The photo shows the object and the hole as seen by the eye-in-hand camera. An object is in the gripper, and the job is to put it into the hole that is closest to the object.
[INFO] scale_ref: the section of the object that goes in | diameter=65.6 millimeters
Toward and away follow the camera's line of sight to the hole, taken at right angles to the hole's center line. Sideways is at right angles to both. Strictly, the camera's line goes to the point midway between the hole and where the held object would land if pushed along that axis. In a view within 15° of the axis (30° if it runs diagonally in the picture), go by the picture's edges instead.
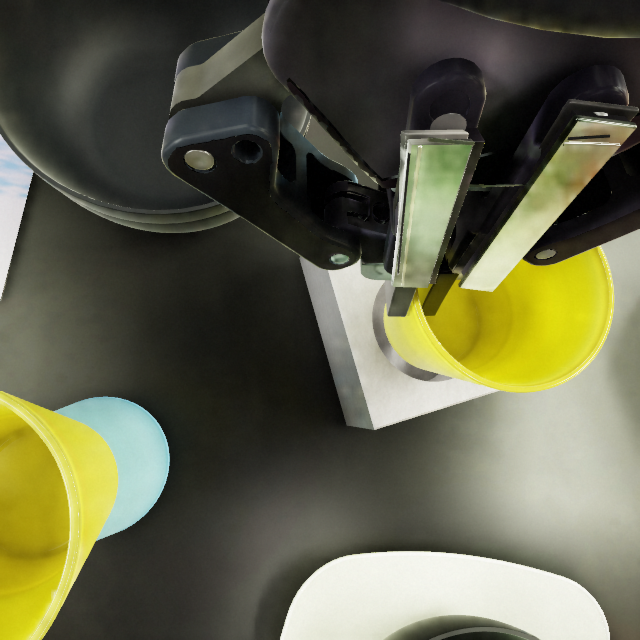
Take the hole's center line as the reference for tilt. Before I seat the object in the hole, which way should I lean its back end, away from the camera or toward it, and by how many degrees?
Away from the camera, by 3 degrees.
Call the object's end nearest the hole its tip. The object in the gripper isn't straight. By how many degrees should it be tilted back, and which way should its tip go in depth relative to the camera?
3°, tip toward the camera
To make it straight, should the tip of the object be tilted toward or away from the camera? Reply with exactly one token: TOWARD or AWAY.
TOWARD
